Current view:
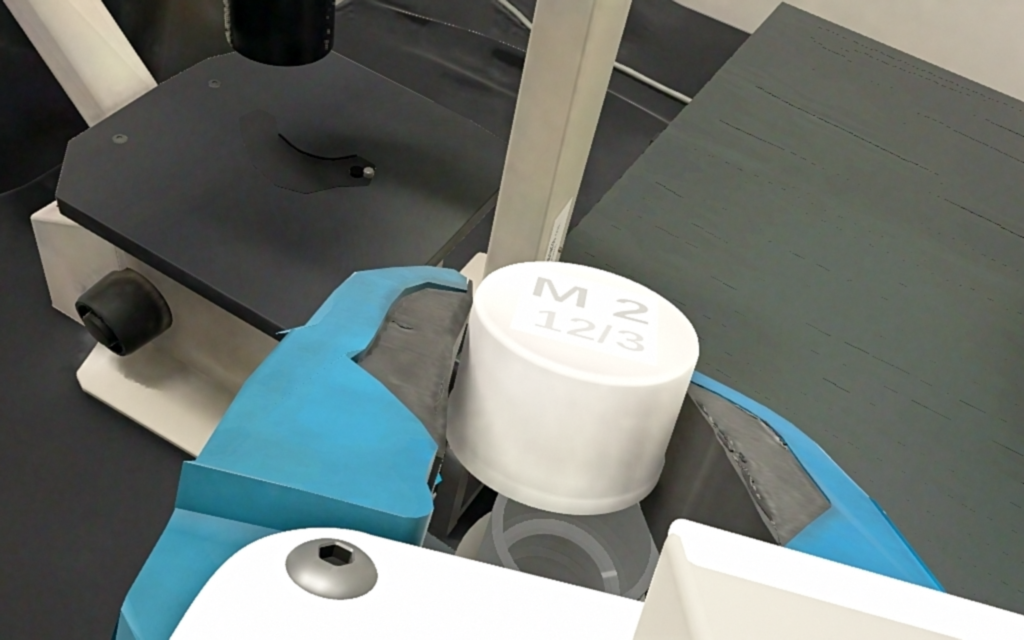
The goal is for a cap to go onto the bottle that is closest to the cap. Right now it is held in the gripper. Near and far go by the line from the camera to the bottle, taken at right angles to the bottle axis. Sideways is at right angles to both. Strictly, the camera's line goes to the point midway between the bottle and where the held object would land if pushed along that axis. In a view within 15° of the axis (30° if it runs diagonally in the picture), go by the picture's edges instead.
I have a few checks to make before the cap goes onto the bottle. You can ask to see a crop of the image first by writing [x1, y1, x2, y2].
[230, 130, 740, 640]
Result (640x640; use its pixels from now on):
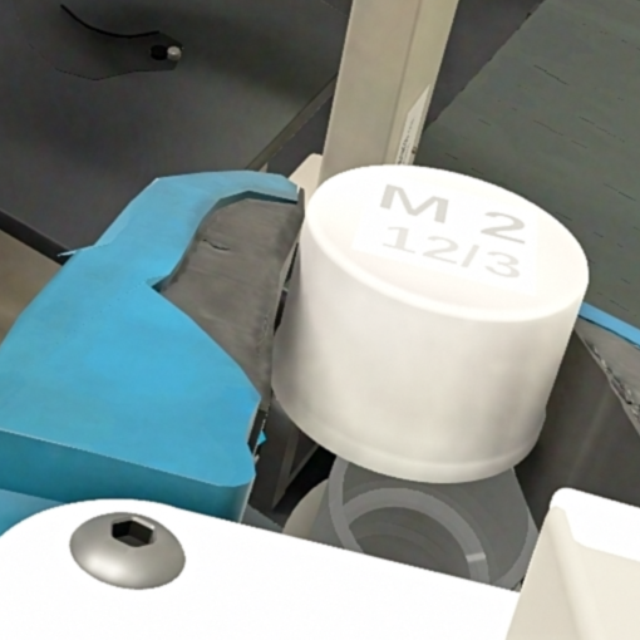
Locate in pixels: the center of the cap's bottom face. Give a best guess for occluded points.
[406, 384]
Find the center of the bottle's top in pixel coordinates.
[436, 502]
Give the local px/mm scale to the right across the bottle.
6.3
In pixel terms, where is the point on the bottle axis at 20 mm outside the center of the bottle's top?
[468, 435]
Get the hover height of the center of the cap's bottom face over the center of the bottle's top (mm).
20.9
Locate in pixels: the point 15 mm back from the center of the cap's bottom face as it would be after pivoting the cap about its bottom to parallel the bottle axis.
[429, 323]
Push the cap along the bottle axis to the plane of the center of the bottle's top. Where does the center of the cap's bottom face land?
[377, 457]
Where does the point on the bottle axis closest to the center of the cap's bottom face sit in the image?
[470, 432]
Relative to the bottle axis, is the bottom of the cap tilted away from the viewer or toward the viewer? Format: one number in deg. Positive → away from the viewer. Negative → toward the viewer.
-17
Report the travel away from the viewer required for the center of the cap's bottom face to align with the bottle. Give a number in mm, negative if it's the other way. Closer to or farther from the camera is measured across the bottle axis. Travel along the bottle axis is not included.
-3.0
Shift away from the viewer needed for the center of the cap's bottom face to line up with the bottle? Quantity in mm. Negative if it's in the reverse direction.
-3.0
